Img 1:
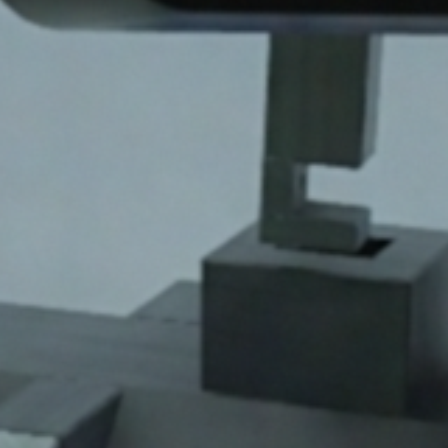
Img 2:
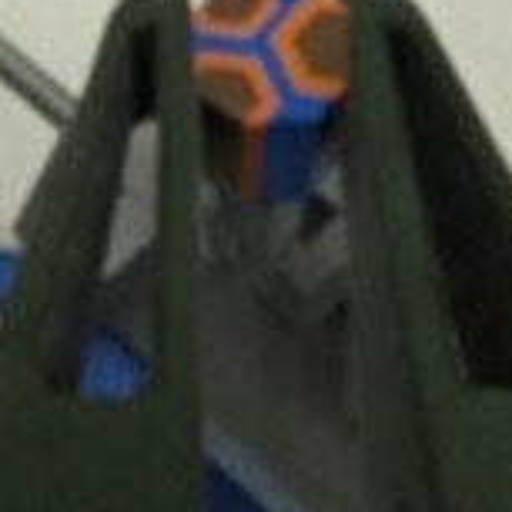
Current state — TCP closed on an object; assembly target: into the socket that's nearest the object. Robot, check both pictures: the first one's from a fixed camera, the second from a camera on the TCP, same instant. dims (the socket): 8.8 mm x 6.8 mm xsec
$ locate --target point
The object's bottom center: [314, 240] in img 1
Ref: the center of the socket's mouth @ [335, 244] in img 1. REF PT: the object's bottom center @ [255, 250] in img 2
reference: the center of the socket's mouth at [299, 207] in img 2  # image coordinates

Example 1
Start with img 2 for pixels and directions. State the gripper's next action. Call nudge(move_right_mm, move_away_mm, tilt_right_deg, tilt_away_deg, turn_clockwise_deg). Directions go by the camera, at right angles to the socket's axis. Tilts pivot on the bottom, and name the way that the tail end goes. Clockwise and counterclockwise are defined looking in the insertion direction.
nudge(5.3, 7.2, -3, 1, 6)

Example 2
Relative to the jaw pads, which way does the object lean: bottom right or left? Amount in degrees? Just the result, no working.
2° right

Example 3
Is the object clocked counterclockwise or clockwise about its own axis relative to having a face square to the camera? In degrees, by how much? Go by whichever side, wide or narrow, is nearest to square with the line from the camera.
34° clockwise
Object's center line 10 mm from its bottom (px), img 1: [321, 118]
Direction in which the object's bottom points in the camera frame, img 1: [-0.09, 0.95, 0.29]
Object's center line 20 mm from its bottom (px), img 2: [261, 166]
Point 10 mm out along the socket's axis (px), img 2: [300, 166]
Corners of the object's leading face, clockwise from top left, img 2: [244, 213], [297, 250], [266, 287], [213, 249]
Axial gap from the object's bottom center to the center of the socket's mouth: 2.7 mm
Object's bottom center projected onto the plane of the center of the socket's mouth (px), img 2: [255, 260]
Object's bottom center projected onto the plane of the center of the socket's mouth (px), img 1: [313, 272]
